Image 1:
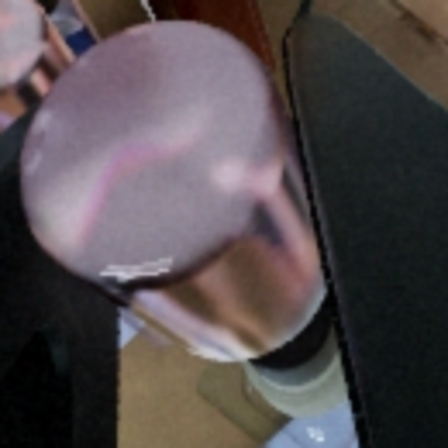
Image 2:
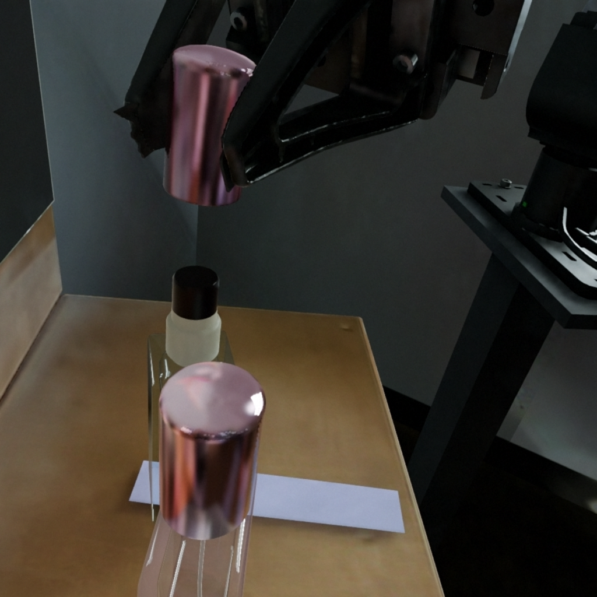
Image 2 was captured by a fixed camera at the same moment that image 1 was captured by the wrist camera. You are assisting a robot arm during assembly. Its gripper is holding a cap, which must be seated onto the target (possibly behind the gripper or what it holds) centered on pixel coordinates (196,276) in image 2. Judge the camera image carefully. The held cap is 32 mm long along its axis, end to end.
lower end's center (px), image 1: (239, 249)
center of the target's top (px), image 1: (281, 310)
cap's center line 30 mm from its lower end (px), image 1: (147, 137)
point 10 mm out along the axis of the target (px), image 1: (270, 289)
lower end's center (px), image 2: (202, 190)
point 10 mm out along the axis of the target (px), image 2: (197, 243)
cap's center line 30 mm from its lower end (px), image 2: (216, 59)
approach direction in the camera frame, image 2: [-0.15, 0.83, 0.54]
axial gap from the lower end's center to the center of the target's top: 25.2 mm
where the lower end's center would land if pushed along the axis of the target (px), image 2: (198, 277)
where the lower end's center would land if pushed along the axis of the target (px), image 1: (274, 311)
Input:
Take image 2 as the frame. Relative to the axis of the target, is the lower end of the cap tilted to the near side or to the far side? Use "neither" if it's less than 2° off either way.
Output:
neither
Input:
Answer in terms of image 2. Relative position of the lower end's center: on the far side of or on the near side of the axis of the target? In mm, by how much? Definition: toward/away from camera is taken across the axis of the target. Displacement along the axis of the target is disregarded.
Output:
near side, 0.6 mm
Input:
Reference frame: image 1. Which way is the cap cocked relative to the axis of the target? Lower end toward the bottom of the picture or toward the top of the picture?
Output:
up
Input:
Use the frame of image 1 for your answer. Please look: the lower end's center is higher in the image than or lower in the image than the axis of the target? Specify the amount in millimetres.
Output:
0.0 mm
